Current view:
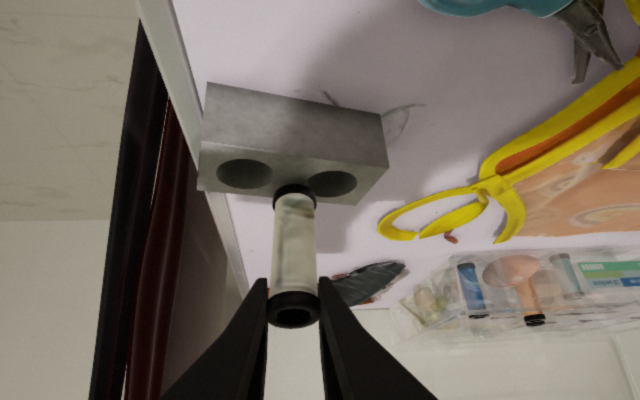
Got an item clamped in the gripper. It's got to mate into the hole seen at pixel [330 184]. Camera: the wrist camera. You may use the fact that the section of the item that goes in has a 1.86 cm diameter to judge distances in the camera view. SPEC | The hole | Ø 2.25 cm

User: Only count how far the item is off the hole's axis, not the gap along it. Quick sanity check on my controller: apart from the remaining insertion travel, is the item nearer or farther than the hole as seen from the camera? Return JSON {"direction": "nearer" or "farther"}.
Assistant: {"direction": "farther"}
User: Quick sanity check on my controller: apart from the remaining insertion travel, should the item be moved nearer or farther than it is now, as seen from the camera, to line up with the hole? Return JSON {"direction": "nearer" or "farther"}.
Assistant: {"direction": "nearer"}
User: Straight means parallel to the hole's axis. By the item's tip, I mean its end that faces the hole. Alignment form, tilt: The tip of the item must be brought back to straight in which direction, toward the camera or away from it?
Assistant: The tip must be brought back 15° toward the camera.
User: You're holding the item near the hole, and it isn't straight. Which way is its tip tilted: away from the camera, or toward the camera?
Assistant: away
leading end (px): [294, 198]
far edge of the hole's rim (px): [330, 197]
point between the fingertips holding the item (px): [293, 290]
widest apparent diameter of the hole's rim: 53 px
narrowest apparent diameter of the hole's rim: 26 px
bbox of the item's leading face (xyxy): [272, 182, 316, 212]
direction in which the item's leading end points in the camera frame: [-0.07, -0.73, 0.68]
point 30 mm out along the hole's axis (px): [336, 251]
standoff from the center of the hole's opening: 3.9 mm
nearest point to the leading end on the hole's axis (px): [331, 192]
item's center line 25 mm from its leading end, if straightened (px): [296, 254]
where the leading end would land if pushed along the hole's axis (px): [294, 190]
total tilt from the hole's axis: 15 degrees
